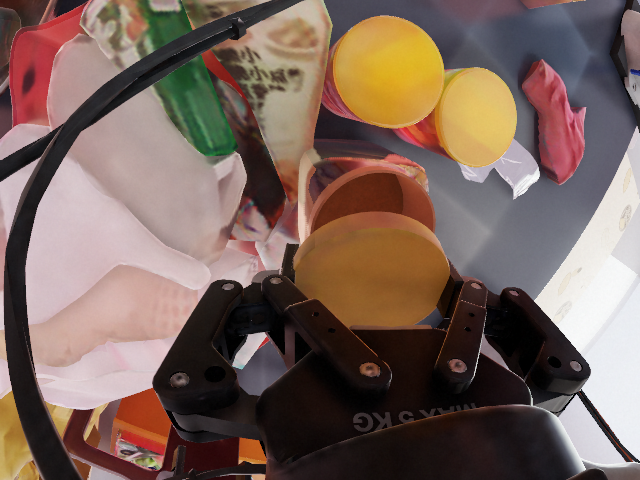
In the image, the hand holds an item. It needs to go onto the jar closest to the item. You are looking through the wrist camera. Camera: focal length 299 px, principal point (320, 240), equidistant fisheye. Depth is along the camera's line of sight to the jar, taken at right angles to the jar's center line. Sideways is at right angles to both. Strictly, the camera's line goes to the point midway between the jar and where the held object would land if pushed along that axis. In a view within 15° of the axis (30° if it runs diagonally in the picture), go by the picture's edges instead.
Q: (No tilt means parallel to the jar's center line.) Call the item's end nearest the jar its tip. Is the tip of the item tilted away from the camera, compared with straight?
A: No

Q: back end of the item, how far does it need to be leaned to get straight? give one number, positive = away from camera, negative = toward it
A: -5.7°

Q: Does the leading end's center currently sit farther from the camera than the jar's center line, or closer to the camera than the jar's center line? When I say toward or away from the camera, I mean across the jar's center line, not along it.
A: farther

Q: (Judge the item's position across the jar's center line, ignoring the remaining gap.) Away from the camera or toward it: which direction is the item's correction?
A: Toward the camera.

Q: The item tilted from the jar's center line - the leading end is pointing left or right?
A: right

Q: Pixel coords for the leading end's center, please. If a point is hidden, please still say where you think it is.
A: (369, 277)

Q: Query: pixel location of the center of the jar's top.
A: (376, 235)

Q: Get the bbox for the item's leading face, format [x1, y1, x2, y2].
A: [291, 211, 444, 323]

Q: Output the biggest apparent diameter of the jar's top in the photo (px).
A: 132 px

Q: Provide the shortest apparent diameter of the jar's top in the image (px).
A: 113 px

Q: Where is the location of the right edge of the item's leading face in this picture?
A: (442, 247)

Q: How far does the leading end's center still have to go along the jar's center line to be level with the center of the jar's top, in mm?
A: 21.3 mm

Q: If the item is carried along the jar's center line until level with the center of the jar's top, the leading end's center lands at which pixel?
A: (358, 256)

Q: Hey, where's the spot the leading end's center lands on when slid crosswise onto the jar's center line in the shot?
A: (389, 253)
